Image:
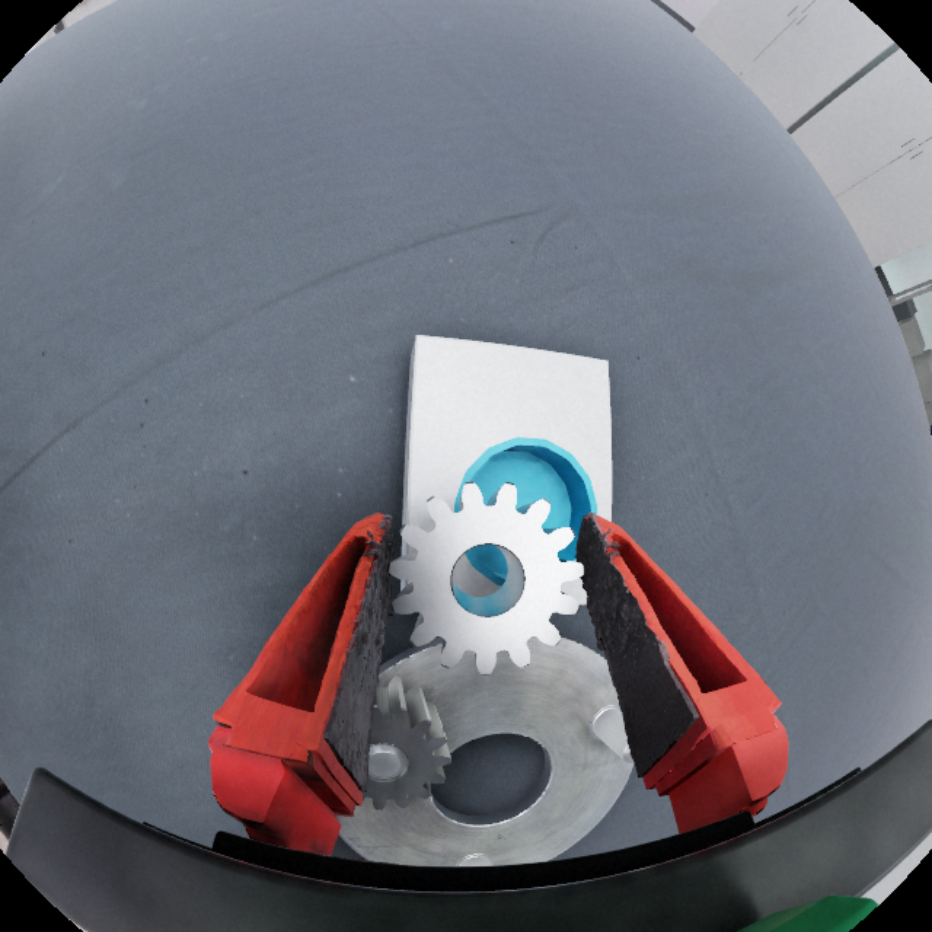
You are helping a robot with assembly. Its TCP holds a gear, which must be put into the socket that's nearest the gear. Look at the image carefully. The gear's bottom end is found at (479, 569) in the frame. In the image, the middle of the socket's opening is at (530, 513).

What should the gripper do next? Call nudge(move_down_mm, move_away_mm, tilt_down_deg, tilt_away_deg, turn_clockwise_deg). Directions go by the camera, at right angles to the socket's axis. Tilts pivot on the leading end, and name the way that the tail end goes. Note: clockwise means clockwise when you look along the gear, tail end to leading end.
nudge(-19.4, 17.4, 1, 11, 0)
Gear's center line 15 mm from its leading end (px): (484, 575)
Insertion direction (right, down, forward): [-0.22, 0.10, 0.97]
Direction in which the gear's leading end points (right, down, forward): [-0.04, 0.15, 0.99]
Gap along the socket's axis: 18 mm
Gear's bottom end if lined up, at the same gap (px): (553, 514)
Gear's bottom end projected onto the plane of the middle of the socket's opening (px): (465, 560)
